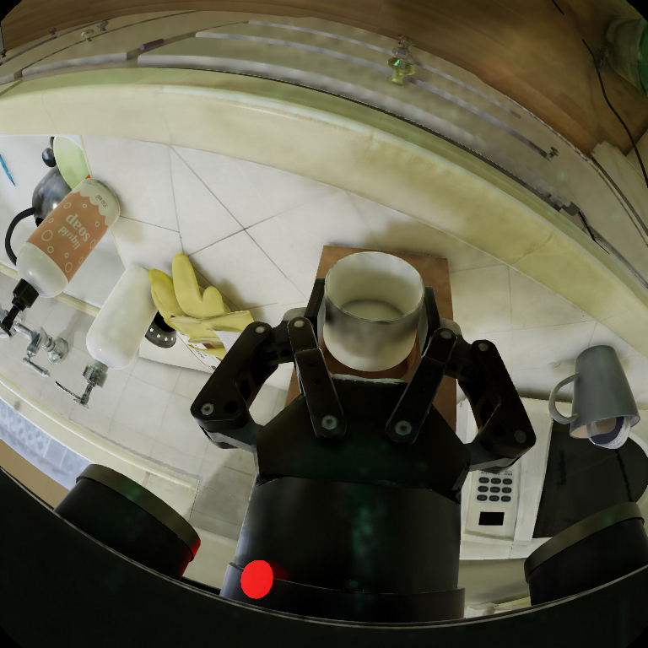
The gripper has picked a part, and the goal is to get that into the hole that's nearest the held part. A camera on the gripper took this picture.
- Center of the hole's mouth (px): (367, 344)
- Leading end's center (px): (369, 333)
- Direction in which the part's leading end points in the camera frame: [0.07, 0.52, 0.85]
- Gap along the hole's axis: 4.9 mm
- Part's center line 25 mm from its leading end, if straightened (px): (371, 312)
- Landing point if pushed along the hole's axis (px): (368, 337)
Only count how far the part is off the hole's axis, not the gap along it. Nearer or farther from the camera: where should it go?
nearer
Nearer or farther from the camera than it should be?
farther
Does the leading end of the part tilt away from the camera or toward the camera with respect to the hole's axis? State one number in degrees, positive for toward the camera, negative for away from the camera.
-1
